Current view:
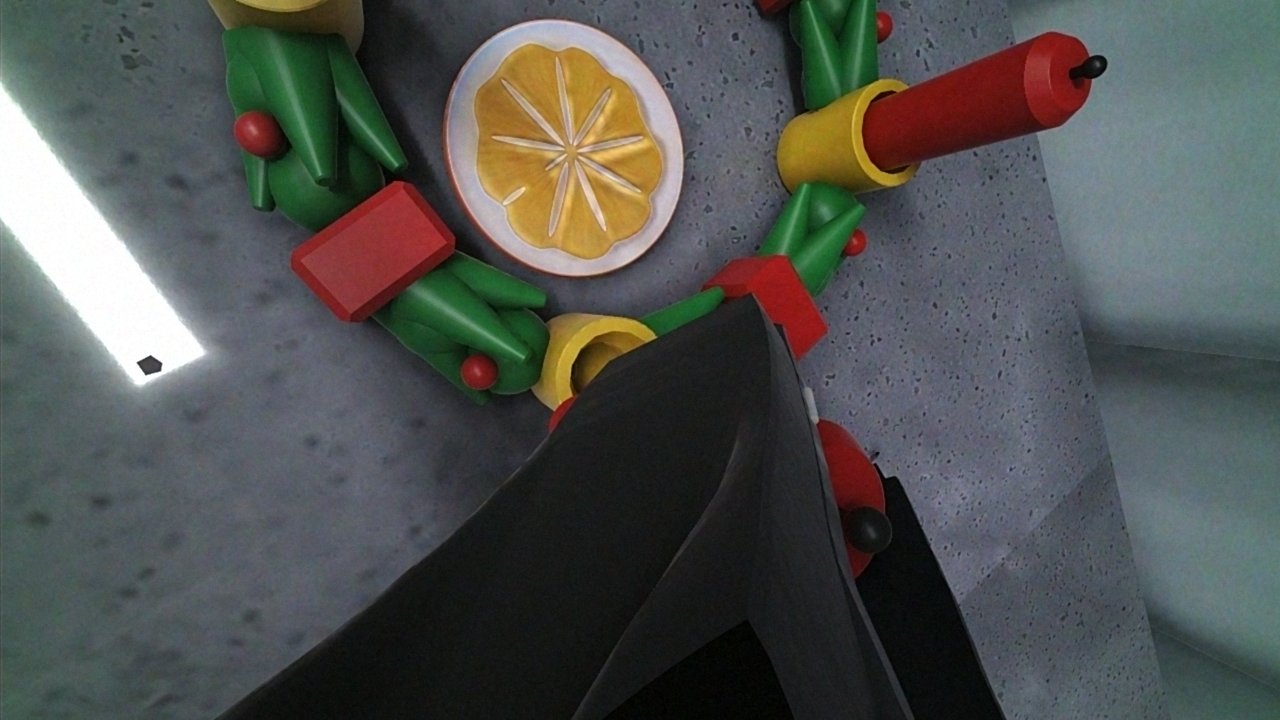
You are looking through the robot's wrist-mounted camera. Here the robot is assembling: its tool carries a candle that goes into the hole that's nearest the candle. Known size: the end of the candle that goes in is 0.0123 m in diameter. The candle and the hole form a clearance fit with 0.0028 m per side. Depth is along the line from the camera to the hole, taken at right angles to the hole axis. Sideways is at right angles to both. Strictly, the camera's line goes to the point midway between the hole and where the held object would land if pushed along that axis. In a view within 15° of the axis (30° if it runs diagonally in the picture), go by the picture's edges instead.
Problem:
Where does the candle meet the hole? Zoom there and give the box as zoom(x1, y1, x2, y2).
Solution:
zoom(400, 240, 760, 600)
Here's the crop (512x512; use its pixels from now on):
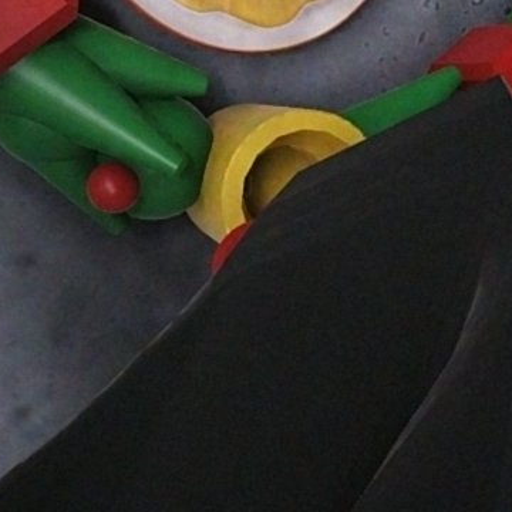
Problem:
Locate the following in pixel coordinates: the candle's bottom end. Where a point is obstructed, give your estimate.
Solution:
[254, 267]
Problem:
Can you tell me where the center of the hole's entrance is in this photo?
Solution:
[307, 197]
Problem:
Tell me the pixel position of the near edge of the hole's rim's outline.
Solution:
[250, 165]
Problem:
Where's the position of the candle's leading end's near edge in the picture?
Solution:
[213, 247]
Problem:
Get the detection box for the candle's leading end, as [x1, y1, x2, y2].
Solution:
[208, 219, 298, 314]
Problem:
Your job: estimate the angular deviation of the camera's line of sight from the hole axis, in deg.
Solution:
22.8
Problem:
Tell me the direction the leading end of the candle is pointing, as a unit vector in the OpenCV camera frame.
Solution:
[-0.45, -0.02, 0.89]
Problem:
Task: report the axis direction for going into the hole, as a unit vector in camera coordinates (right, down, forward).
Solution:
[-0.40, -0.11, 0.91]
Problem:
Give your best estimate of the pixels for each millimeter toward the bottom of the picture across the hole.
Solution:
7.3
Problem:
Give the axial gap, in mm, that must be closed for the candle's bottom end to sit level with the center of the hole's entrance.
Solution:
5 mm
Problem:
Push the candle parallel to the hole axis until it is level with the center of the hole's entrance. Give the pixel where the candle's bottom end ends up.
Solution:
[242, 258]
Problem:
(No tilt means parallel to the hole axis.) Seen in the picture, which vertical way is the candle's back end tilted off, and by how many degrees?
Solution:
Up, 5.9°
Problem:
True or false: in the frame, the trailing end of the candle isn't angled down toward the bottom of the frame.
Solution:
True
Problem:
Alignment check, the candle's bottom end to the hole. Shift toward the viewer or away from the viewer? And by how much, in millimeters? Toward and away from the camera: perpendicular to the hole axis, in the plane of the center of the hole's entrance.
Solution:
4 mm away
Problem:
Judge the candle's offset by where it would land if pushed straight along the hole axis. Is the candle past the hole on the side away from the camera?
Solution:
No
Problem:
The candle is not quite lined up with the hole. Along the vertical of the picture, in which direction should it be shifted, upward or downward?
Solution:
Upward
